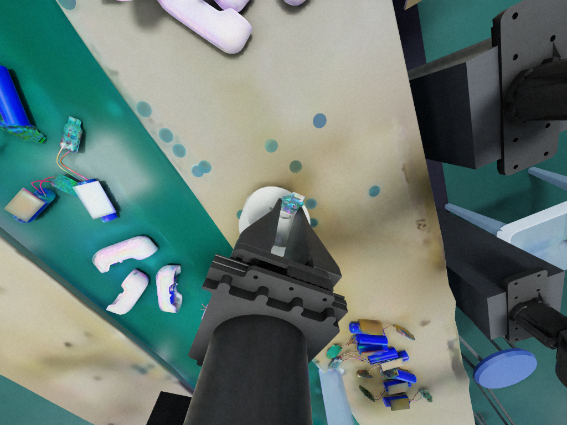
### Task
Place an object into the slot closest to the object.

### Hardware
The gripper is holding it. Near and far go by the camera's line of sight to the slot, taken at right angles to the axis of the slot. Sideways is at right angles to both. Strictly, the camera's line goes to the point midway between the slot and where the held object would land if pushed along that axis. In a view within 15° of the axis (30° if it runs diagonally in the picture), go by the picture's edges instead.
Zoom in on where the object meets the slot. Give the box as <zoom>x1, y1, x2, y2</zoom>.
<zoom>230, 150, 330, 250</zoom>
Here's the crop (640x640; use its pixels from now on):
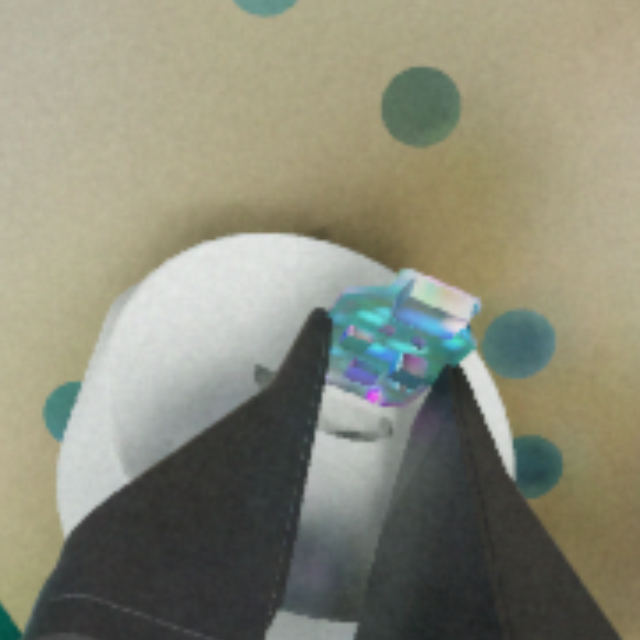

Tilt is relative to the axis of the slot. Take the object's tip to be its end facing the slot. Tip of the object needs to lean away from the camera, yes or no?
No
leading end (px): [341, 389]
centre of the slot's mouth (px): [322, 411]
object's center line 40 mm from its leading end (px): [443, 289]
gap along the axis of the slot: 7.2 mm
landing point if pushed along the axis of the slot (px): [324, 410]
